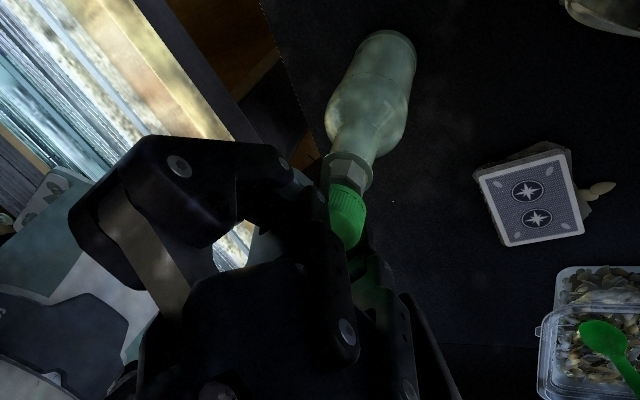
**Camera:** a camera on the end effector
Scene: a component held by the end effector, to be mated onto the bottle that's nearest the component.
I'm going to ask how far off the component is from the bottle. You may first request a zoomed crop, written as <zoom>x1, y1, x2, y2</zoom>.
<zoom>290, 150, 390, 250</zoom>
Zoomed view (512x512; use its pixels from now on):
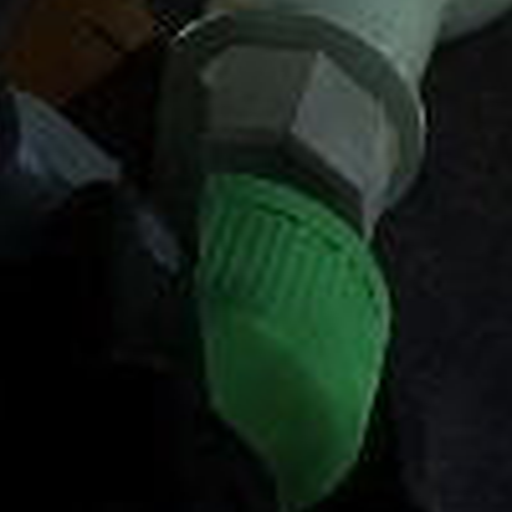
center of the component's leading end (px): (236, 297)
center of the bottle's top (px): (251, 218)
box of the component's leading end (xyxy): [88, 170, 389, 413]
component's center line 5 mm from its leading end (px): (223, 334)
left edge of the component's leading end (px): (91, 246)
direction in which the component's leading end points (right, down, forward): [0.25, -0.60, 0.76]
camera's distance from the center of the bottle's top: 16.8 cm
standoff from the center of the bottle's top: 9.9 mm
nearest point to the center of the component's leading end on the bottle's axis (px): (226, 291)
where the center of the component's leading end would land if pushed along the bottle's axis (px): (262, 224)
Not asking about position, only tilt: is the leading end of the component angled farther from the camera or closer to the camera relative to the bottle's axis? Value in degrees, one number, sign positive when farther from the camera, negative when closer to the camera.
3
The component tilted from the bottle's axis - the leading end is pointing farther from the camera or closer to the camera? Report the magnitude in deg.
farther, 3°
